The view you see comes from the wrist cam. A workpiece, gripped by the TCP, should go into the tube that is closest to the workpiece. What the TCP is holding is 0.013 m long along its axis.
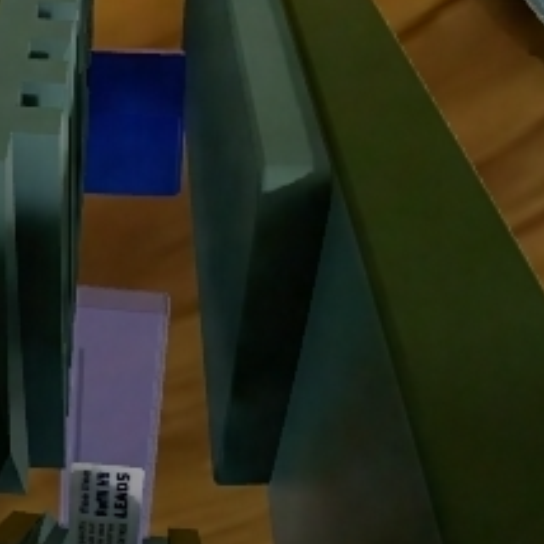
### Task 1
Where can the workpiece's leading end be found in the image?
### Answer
(127, 191)
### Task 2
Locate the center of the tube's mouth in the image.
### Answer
(119, 299)
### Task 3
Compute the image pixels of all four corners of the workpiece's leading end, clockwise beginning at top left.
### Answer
(75, 184), (178, 188), (181, 197), (74, 193)
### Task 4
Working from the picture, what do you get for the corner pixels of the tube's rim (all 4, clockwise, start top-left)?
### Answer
(76, 286), (165, 294), (163, 312), (71, 304)
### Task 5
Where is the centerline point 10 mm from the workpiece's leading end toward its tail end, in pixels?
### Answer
(132, 81)
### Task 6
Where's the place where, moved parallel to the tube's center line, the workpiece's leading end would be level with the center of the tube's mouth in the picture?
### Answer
(117, 350)
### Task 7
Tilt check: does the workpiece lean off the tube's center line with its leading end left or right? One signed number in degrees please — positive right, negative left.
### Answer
1
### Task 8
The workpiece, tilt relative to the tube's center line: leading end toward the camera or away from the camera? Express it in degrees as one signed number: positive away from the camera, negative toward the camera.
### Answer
-11
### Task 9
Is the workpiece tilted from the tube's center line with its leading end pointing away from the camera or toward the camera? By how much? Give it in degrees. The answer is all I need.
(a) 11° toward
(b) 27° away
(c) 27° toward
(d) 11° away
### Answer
a
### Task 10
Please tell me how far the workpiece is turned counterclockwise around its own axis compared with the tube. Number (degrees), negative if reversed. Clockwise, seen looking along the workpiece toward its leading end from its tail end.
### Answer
6
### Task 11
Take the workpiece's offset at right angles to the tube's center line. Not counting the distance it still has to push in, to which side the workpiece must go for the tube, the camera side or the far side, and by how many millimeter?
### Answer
To the far side, 9.7 mm.
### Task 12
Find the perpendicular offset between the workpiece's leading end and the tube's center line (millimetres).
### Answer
9.7 mm
